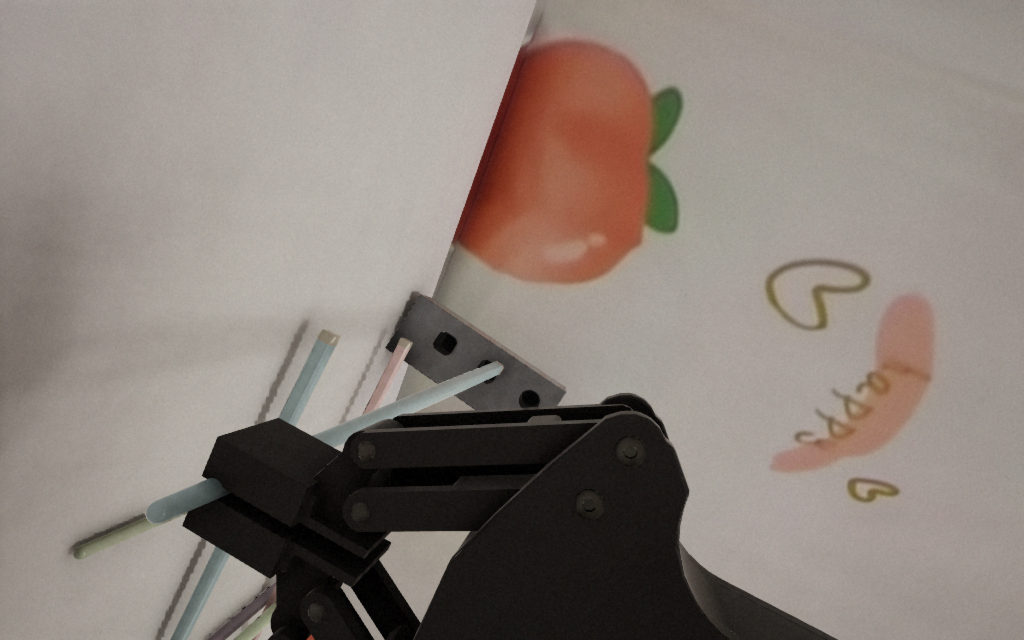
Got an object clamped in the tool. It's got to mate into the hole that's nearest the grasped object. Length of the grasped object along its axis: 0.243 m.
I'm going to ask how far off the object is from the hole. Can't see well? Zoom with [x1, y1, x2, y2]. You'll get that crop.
[460, 320, 560, 420]
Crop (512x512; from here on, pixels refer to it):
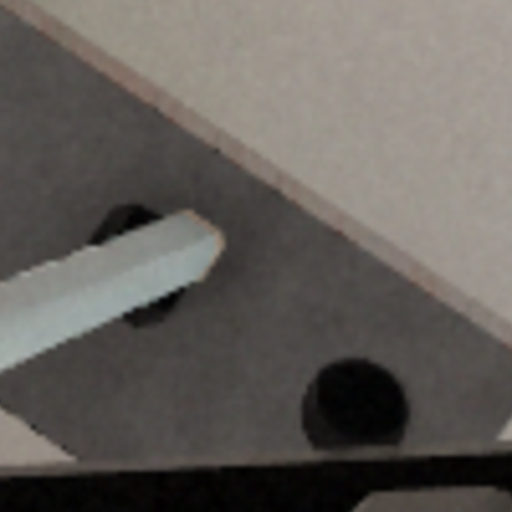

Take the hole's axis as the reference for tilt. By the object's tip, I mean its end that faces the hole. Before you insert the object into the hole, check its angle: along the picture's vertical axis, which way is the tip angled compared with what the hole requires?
Up

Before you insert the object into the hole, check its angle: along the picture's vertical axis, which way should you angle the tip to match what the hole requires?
Down

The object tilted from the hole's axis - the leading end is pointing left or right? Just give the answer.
Right

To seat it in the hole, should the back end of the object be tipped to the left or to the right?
right

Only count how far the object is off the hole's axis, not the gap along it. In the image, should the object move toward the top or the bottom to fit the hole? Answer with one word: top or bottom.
bottom

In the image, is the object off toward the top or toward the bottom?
Top

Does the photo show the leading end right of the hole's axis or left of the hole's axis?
Right

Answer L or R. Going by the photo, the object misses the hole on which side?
R
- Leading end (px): (191, 244)
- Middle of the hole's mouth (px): (136, 265)
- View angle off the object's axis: 14°

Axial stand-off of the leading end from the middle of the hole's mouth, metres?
Unclear from nearly end-on: about 0.0030 to 0.0370 m. A side view would settle it.
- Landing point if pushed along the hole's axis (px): (197, 241)
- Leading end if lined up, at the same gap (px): (129, 269)
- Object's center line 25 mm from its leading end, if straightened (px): (165, 257)
